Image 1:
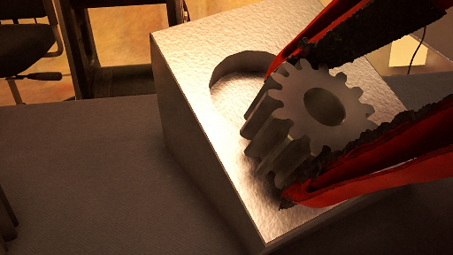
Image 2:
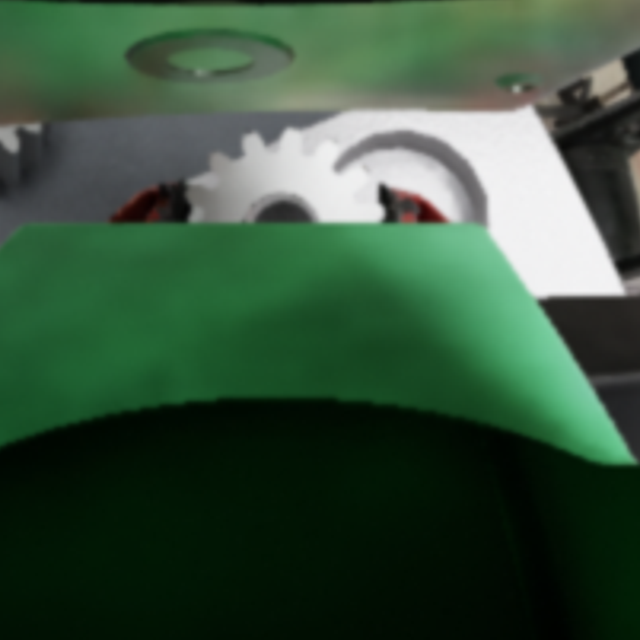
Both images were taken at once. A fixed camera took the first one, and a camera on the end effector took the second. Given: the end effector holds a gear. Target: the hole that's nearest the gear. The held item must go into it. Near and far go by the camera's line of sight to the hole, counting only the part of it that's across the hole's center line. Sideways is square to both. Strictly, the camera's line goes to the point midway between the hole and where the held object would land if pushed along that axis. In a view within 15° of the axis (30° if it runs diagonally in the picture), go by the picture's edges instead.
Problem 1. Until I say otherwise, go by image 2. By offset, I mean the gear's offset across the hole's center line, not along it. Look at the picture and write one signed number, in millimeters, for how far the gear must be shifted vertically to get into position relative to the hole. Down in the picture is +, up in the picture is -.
-6.5 mm

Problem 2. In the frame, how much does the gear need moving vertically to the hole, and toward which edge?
6.5 mm, toward the top edge

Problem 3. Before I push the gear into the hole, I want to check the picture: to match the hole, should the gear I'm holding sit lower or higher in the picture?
higher

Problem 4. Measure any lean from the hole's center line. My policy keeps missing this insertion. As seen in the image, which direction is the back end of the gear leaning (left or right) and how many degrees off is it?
Right, 3 degrees

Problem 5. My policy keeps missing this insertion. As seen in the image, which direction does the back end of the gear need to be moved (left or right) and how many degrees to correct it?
Left, 3 degrees

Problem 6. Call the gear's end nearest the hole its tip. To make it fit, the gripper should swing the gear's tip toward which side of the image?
Right

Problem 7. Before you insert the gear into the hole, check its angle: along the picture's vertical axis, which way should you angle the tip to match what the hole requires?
Down

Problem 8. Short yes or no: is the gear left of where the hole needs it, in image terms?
Yes

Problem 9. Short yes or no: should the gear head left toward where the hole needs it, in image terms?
No
